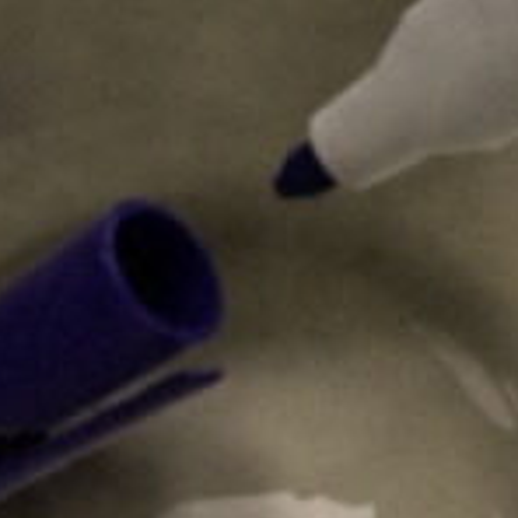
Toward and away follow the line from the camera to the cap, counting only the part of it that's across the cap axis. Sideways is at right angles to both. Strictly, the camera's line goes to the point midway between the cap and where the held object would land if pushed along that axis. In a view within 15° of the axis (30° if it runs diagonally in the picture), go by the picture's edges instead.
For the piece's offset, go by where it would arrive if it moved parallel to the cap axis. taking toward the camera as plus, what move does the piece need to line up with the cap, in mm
-4 mm
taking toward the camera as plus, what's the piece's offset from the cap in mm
+4 mm
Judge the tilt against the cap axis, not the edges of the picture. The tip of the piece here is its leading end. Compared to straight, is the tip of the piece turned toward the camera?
No
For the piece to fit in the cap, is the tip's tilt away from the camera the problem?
Yes
